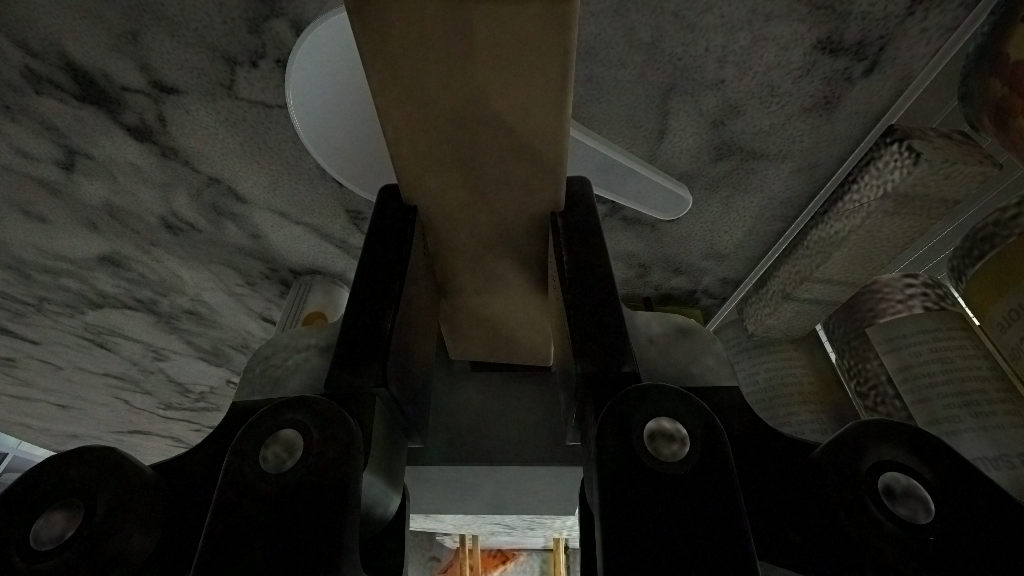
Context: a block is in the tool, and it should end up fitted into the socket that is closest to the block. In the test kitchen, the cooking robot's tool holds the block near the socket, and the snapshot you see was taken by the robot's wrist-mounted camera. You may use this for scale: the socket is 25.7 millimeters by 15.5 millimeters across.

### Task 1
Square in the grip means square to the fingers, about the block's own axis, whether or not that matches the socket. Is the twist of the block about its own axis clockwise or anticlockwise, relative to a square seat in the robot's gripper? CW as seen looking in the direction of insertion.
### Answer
clockwise
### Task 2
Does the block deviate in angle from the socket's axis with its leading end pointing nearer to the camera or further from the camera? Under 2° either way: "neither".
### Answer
neither
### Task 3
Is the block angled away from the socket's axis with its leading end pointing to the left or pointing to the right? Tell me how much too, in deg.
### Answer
1° left
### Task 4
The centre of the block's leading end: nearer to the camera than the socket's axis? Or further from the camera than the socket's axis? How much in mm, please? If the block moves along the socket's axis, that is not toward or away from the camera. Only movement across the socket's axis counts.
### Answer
1.6 mm nearer
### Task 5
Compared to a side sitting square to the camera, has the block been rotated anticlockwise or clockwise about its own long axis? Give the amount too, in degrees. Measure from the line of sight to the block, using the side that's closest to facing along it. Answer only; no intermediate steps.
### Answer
11° clockwise
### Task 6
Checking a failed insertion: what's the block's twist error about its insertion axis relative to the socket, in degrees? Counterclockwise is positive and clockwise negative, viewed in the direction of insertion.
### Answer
-5°
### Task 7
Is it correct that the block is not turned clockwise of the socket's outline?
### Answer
No
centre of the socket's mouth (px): (505, 344)
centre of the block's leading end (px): (503, 338)
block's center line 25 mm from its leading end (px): (497, 271)
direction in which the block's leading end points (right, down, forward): [0.04, 0.62, 0.78]
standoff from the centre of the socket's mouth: 5.7 mm
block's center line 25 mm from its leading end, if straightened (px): (495, 273)
